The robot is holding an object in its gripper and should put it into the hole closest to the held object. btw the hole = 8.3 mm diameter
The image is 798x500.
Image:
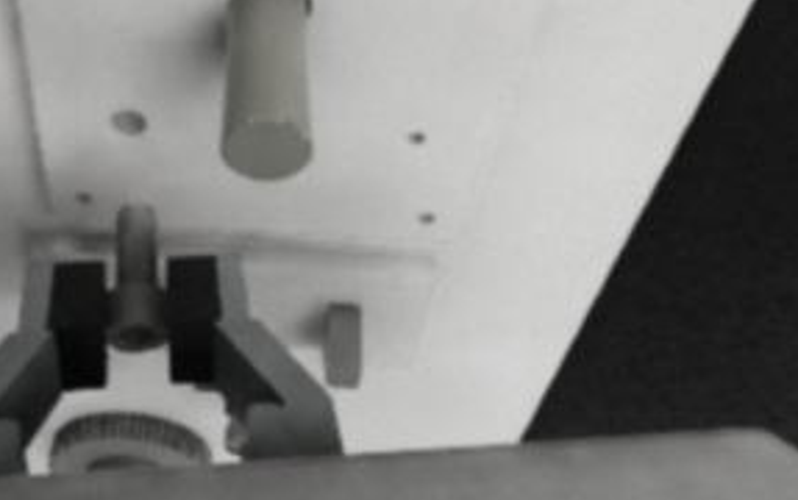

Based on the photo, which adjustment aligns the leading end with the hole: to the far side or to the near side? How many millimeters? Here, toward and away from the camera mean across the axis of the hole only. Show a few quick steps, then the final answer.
Leading end at [136, 214], hole at [128, 123]
Gap along the axis ≈ 28.9 mm
Pushed straight in, it lands at [152, 119]
Its miss has a component of 7.8 px to the near side
Scale that way ≈ 2.91 px/mm
Offset = 7.8 / 2.91 = 2.7 mm
So: far side, 2.7 mm

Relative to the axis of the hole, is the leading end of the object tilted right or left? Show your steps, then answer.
Leading end at [136, 214]
20 mm back along its center line: [137, 297]
If it were straight, that would be at [123, 295]
The difference has a component of 14.2 px right
At about 5.1 px/mm, that's 14.2 / 5.1 = 2.8 mm
Its tail end leans asin(2.8 / 20) = 8° that way, so its leading end points left
So: left

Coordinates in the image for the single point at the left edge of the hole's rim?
[111, 120]

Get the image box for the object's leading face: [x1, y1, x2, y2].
[117, 202, 156, 226]

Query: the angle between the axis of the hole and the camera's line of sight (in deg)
46°

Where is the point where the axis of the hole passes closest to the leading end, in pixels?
[110, 218]

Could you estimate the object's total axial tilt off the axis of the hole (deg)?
8°
